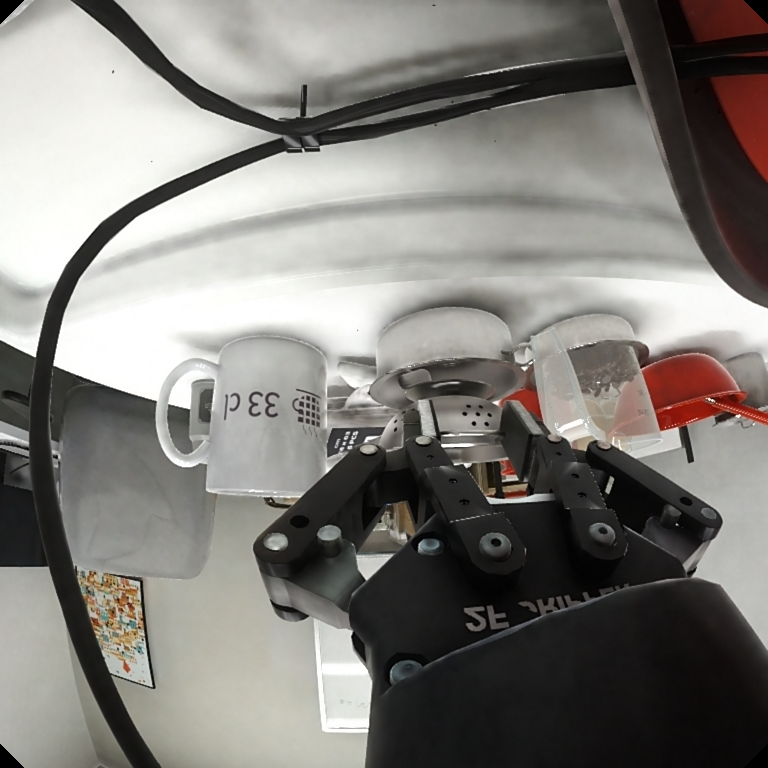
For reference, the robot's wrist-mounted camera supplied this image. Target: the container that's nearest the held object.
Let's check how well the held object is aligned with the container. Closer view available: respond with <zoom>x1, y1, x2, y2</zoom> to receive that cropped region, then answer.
<zoom>340, 330, 580, 570</zoom>
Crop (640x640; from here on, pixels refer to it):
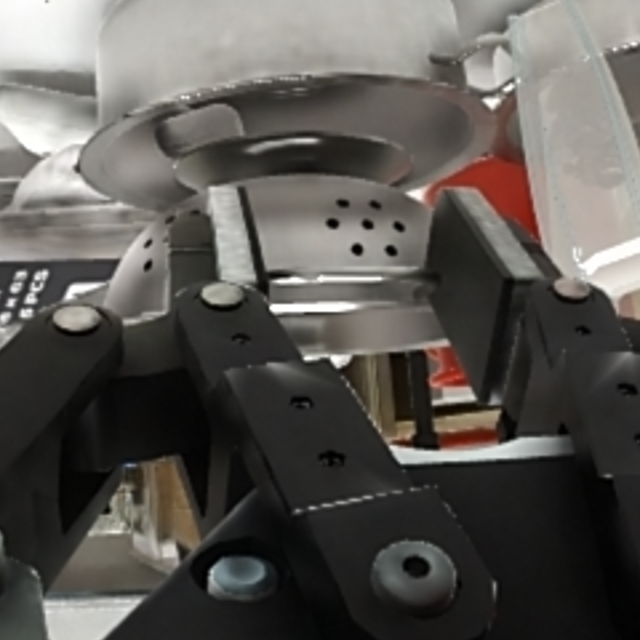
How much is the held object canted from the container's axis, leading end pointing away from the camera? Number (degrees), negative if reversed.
-2
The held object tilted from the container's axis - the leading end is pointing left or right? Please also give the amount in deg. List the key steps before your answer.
Leading end at [293, 167]
30 mm back along its center line: [296, 293]
If it were straight, that would be at [304, 292]
The difference has a component of 8.9 px left
At about 4.37 px/mm, that's 8.9 / 4.37 = 2.0 mm
Its tail end leans asin(2.0 / 30) = 4° that way, so its leading end points right
Final answer: Right, 4°
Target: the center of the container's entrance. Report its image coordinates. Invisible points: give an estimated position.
[289, 161]
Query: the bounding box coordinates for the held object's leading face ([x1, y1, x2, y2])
[175, 130, 411, 196]
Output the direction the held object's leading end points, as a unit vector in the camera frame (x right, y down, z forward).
[0.02, -0.96, 0.30]
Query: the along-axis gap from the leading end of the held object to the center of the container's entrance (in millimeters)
2.0 mm
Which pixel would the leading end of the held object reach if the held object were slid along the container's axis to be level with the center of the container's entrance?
[292, 159]
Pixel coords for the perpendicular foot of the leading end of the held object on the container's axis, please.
[289, 169]
